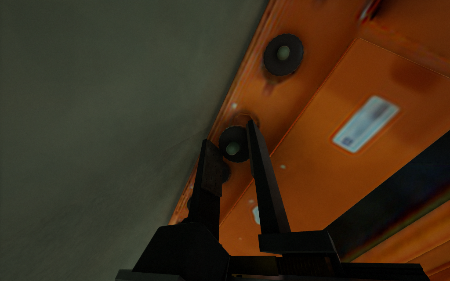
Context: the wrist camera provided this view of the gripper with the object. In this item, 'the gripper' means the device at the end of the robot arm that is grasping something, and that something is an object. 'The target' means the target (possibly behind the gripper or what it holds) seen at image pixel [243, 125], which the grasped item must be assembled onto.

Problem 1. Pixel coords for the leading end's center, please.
(238, 142)

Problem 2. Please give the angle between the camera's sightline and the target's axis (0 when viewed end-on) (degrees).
17°

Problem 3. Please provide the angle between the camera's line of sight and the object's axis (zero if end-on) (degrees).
22°

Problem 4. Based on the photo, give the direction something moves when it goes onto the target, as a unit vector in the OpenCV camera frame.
[0.31, -0.31, 0.90]

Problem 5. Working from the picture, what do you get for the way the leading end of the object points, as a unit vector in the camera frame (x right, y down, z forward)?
[0.35, -0.25, 0.90]

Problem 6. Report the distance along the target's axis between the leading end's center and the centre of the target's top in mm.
Hard to tell from this far: roughly 21 to 40 mm. A closer look would settle it.

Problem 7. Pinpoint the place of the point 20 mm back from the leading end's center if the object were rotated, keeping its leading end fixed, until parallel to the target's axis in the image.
(232, 150)

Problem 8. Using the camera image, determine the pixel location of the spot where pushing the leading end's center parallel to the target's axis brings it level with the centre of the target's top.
(244, 133)

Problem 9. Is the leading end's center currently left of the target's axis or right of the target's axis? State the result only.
Right

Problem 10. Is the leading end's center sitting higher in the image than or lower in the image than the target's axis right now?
Lower

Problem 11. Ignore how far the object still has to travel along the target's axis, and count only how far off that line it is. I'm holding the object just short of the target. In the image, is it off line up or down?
down

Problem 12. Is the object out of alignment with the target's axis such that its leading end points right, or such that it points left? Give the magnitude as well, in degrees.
Right, 2°

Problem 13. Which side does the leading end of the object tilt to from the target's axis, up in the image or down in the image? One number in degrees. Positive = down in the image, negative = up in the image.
+3

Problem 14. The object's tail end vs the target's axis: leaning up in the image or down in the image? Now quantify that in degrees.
Up, 3°
